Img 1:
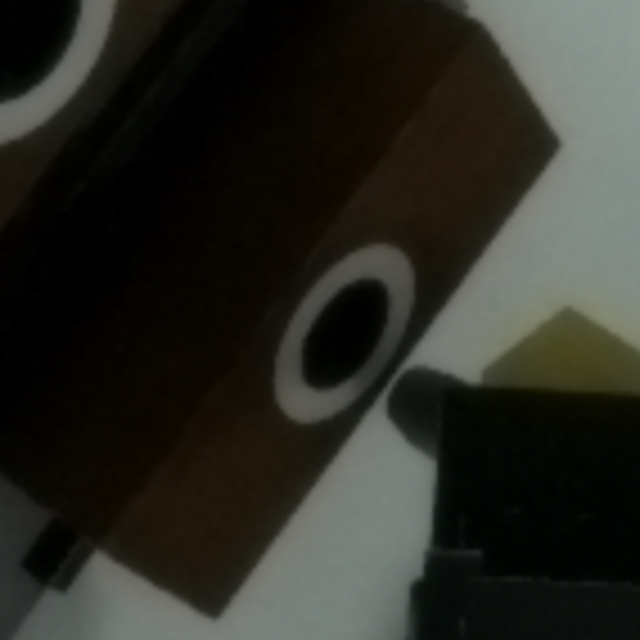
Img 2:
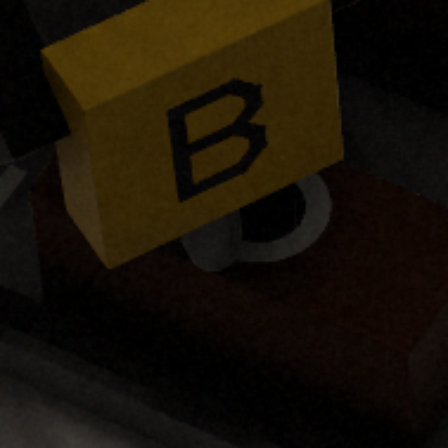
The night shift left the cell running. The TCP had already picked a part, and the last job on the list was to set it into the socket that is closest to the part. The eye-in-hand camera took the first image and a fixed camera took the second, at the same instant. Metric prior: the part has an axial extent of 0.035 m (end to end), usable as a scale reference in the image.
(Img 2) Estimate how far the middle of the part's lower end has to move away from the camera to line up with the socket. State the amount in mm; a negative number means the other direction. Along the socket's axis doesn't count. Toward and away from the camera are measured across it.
7
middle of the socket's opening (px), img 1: (345, 335)
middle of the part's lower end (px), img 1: (404, 390)
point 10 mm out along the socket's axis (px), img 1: (451, 403)
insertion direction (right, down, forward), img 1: [-0.74, -0.49, 0.46]
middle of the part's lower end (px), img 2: (214, 255)
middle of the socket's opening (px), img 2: (260, 207)
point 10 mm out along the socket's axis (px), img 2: (255, 144)
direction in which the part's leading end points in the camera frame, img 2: [0.07, 0.62, 0.78]
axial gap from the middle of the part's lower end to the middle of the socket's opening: 2 mm
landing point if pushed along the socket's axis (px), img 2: (215, 265)
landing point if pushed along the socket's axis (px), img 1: (387, 379)
